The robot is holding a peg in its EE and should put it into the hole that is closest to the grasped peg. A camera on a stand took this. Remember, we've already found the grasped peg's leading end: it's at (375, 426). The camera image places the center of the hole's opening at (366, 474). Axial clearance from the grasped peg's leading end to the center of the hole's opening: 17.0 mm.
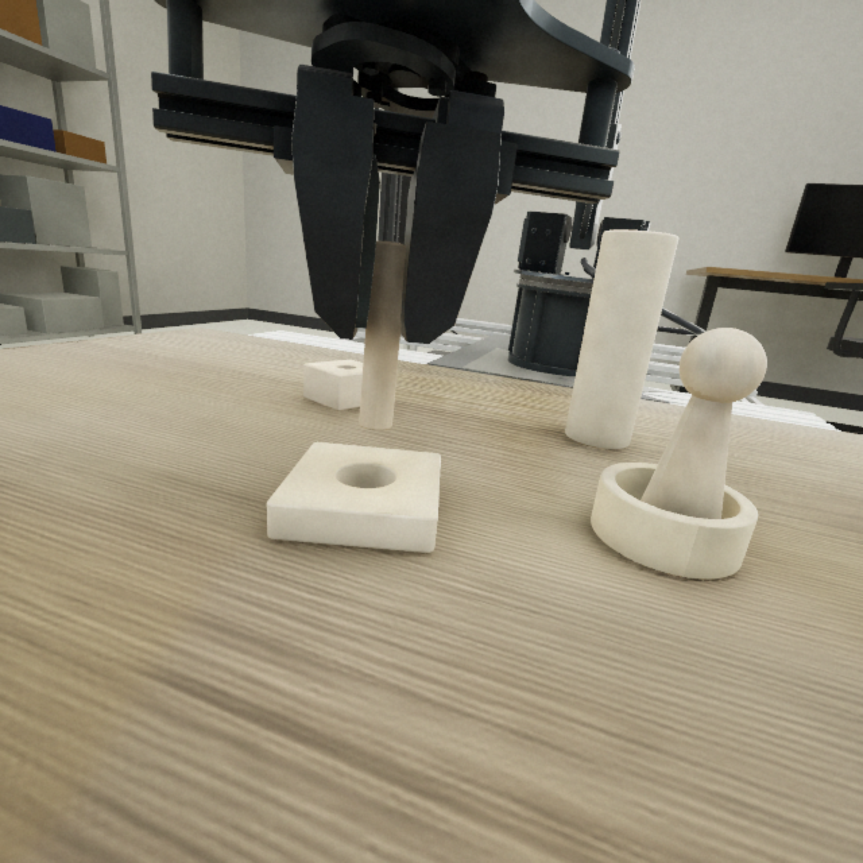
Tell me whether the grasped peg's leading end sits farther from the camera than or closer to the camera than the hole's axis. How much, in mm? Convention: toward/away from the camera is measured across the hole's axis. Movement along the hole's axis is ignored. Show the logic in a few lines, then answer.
Lower end at (375, 426), hole at (366, 474)
Gap along the axis ≈ 17.0 mm
Pushed straight in, it lands at (372, 484)
Its miss has a component of 9.8 px closer to the camera
Scale that way ≈ 1.48 px/mm
Offset = 9.8 / 1.48 = 6.6 mm
Answer: closer, 6.6 mm
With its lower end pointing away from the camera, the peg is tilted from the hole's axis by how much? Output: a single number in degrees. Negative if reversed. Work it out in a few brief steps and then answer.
If it were straight, the peg would be seen about 71° from end-on
It's seen about 75° from end-on
Its top leans 75 - 71 = 4° farther from the camera, so its lower end points closer to the camera
Answer: -4
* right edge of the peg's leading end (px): (392, 428)
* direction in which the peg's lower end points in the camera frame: [-0.11, 0.96, 0.26]
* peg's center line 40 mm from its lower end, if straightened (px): (384, 270)
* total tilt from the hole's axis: 4 degrees
